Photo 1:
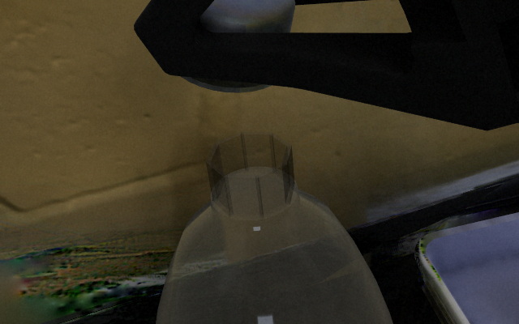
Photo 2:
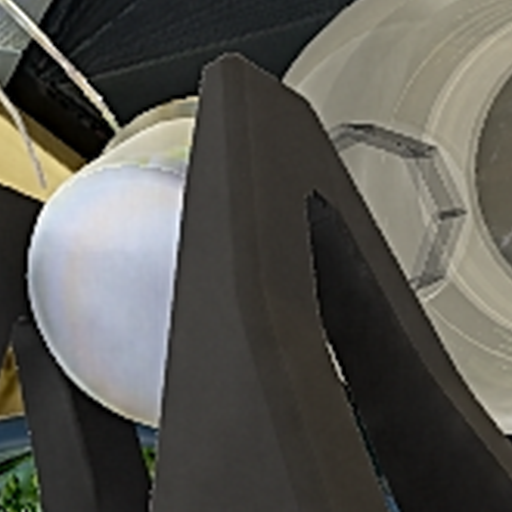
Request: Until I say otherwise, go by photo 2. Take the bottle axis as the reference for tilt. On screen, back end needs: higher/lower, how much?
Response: Higher, 16°
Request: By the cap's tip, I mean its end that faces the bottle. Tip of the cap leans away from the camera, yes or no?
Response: No
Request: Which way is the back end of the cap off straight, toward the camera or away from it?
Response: Away from the camera, by 4°.
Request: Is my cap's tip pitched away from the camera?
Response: No.
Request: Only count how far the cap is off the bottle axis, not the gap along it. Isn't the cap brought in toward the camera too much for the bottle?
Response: No
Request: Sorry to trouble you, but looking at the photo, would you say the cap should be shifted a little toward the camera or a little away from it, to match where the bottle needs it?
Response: toward
